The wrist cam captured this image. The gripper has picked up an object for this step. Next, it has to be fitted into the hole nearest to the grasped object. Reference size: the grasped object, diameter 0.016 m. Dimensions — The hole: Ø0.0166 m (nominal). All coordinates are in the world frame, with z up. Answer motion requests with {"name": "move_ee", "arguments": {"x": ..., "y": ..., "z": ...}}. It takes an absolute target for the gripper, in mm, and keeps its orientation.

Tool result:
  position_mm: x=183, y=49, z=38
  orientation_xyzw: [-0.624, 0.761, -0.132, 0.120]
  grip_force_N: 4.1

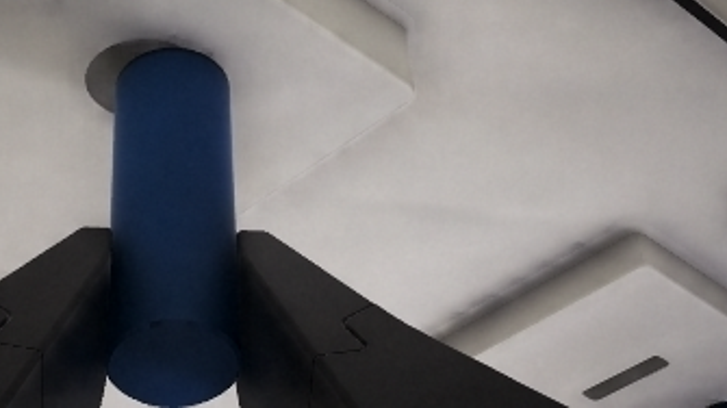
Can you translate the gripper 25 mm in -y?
{"name": "move_ee", "arguments": {"x": 183, "y": 24, "z": 38}}
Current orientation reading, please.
[-0.624, 0.761, -0.132, 0.120]
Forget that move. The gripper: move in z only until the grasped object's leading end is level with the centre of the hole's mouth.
{"name": "move_ee", "arguments": {"x": 183, "y": 49, "z": 36}}
